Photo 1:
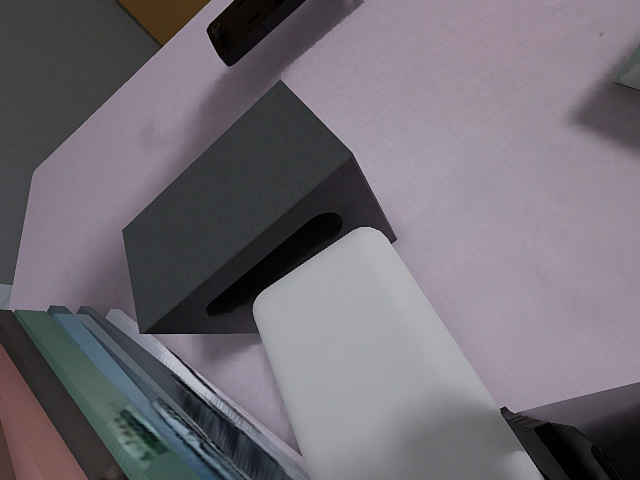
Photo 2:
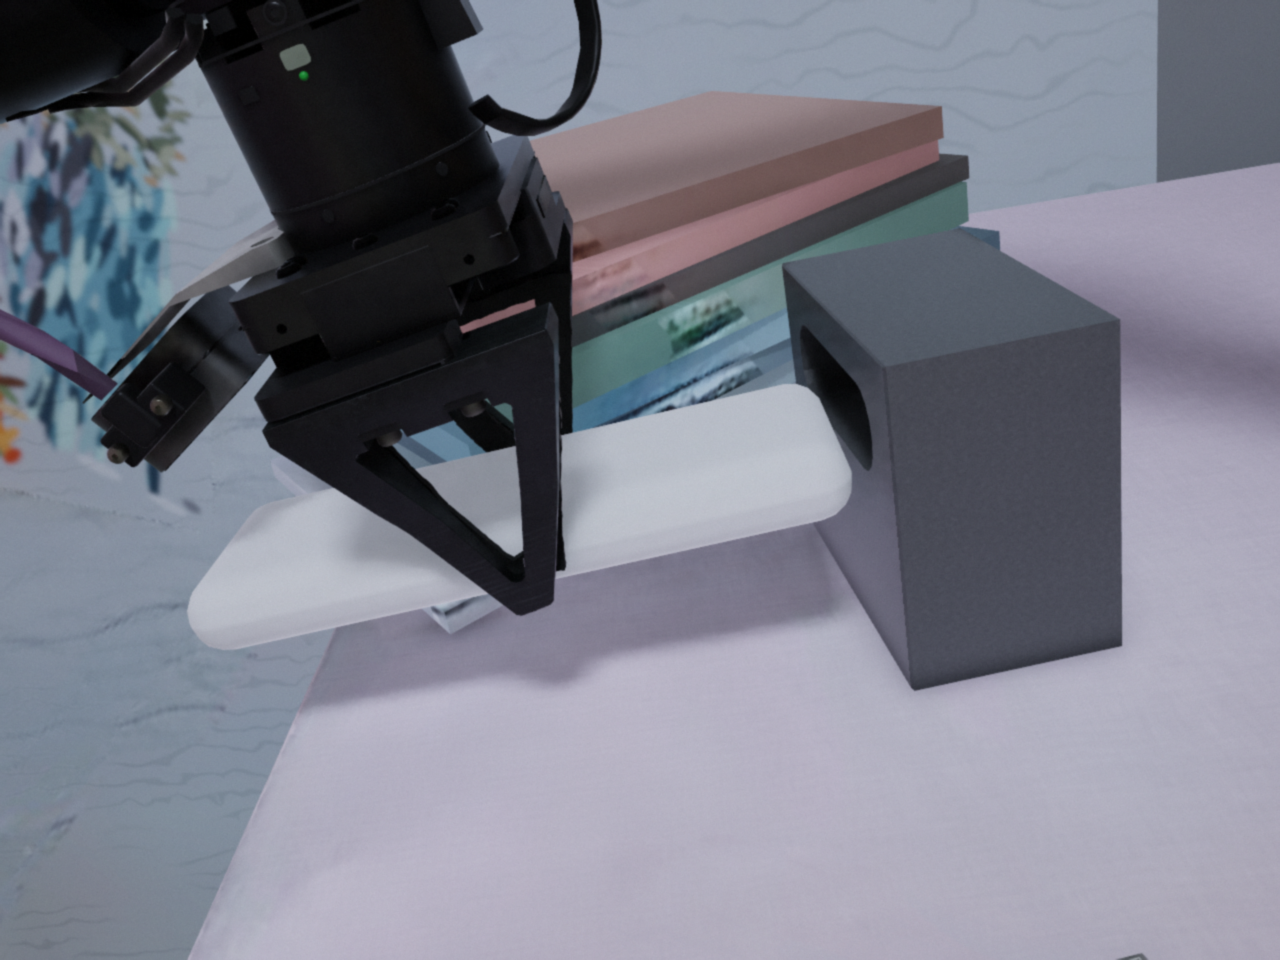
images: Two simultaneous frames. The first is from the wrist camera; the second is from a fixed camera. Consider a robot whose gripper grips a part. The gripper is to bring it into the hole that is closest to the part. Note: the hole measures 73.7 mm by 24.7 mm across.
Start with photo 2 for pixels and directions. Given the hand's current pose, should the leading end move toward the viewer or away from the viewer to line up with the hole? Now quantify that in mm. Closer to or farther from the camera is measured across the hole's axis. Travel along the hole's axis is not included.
away, 8.0 mm
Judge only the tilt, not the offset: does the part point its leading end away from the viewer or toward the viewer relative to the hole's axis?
toward
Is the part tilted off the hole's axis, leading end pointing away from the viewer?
no
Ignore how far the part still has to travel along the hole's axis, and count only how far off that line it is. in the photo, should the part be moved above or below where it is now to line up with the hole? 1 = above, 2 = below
1
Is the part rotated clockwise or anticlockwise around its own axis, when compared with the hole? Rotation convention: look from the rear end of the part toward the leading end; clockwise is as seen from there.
anticlockwise
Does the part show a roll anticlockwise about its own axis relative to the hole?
yes
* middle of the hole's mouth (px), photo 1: (275, 269)
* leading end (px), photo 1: (309, 262)
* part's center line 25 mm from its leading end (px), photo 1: (333, 312)
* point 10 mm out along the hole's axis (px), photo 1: (284, 287)
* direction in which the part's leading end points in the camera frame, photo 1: [-0.43, -0.81, 0.41]
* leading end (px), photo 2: (837, 439)
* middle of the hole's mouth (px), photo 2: (833, 393)
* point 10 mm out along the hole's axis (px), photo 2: (798, 400)
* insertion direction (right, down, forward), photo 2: [0.98, -0.20, 0.05]
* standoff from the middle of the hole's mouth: 3.2 mm
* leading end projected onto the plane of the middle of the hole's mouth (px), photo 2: (848, 437)
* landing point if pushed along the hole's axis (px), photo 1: (305, 256)
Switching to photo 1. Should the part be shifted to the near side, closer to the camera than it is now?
Yes
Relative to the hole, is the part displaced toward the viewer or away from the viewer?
Away from the viewer
